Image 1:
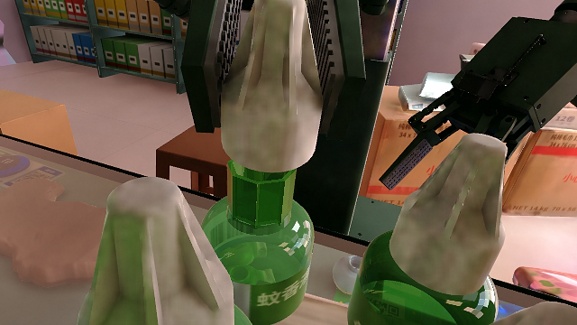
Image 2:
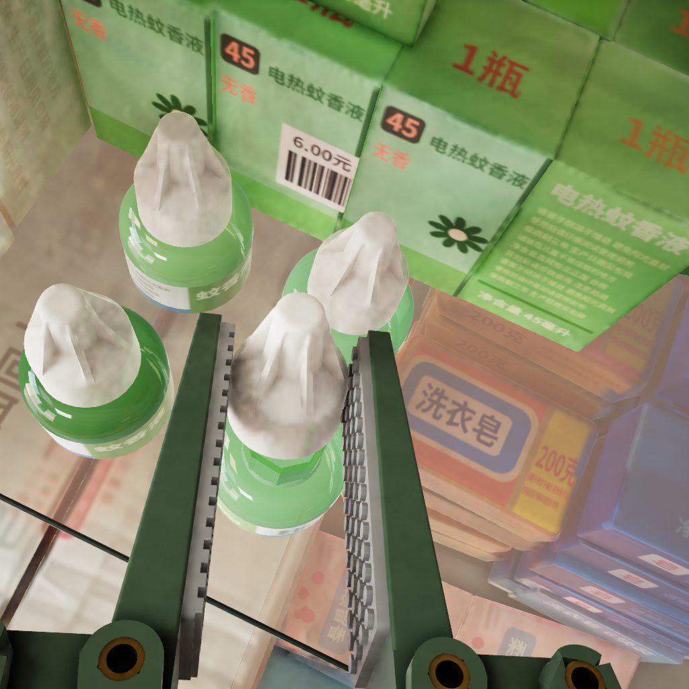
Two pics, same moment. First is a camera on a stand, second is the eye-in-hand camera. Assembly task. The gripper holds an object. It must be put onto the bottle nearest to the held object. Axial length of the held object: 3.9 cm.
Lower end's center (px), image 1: [269, 140]
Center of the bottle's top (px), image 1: [261, 165]
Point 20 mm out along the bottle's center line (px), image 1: [265, 104]
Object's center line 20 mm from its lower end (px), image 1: [274, 77]
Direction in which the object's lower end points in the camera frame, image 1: [-0.11, 0.73, 0.68]
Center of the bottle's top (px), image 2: [287, 430]
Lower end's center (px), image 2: [284, 407]
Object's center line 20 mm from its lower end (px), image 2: [292, 362]
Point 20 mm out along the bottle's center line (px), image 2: [294, 409]
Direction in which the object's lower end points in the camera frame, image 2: [-0.14, 0.55, 0.82]
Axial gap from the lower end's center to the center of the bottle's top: 10.3 mm
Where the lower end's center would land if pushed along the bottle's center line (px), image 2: [281, 418]
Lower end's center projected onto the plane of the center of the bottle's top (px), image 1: [267, 170]
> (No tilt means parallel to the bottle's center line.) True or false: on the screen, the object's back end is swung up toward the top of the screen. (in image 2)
True
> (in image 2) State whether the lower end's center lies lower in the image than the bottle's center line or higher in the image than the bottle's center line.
Higher
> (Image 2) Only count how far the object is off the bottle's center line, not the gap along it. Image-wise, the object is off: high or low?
High
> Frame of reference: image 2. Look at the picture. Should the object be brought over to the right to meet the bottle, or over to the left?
right
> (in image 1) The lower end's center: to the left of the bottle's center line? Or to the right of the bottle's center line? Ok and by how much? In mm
1.7 mm right
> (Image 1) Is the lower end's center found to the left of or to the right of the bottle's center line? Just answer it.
Right
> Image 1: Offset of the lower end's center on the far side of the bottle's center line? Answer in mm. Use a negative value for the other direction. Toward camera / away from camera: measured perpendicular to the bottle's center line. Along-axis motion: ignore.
-3.0
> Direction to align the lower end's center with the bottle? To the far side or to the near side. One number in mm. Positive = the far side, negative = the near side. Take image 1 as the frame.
+3.0
